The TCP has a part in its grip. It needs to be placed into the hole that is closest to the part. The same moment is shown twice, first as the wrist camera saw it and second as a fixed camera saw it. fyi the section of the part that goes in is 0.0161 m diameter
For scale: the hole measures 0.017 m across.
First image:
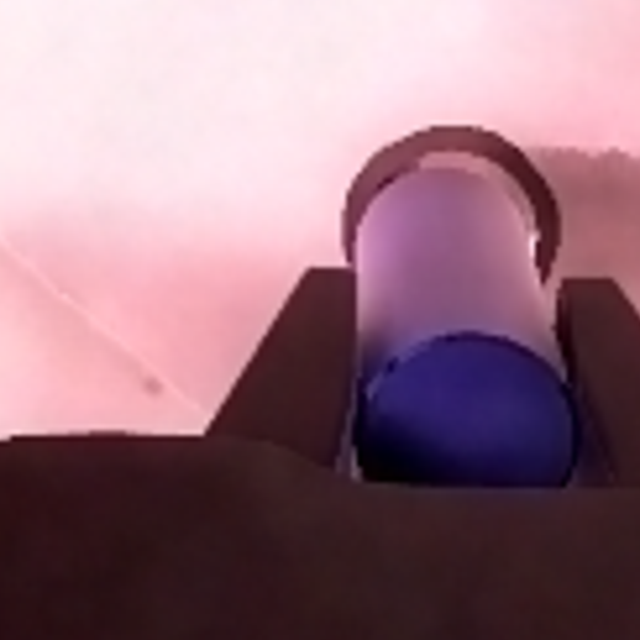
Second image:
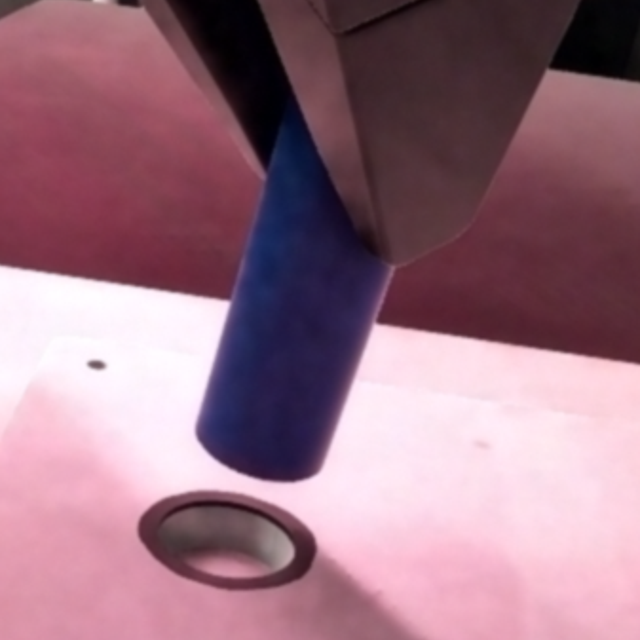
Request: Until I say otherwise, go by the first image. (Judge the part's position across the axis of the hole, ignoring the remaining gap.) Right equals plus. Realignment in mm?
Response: 1 mm

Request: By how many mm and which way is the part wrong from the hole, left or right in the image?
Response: 1 mm left

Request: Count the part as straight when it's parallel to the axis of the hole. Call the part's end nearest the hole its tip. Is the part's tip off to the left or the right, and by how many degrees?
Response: The left, 5°

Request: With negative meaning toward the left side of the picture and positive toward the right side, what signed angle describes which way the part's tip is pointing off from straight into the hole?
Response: -5°

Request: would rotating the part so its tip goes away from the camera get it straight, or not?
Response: no

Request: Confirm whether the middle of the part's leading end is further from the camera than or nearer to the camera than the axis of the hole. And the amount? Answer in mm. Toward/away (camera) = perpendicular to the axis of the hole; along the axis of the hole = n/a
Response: Nearer, 3 mm
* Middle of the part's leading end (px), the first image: [441, 248]
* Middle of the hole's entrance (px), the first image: [450, 233]
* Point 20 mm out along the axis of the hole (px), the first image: [437, 305]
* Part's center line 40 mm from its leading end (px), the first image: [459, 392]
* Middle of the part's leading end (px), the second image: [258, 446]
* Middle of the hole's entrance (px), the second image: [227, 537]
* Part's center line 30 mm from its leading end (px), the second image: [334, 211]
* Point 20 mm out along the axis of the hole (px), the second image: [252, 391]
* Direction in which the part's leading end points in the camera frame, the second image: [-0.23, 0.84, 0.49]
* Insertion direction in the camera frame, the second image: [-0.12, 0.88, 0.46]
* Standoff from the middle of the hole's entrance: 12 mm
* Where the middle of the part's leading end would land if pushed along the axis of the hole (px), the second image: [243, 531]
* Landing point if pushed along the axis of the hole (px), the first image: [448, 207]

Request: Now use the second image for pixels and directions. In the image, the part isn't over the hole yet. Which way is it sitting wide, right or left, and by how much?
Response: Right, 2 mm
